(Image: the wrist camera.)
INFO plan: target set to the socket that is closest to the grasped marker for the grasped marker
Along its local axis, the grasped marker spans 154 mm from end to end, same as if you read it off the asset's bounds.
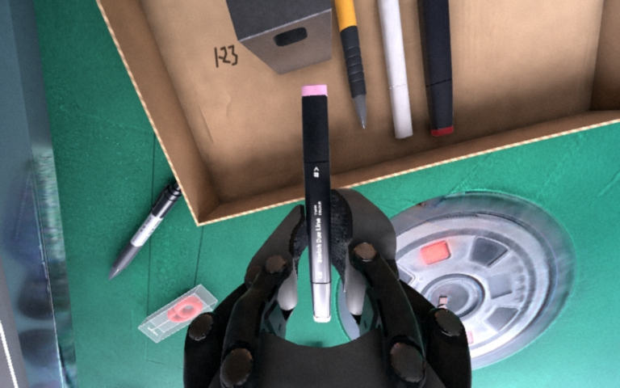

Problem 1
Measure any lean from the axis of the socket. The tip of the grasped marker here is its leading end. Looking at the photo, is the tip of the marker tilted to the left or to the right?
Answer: To the right.
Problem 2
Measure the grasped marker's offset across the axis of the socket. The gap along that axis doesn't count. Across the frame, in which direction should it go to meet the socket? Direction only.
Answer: left
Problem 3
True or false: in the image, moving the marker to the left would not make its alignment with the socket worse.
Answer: True
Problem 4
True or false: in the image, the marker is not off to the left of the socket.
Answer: True
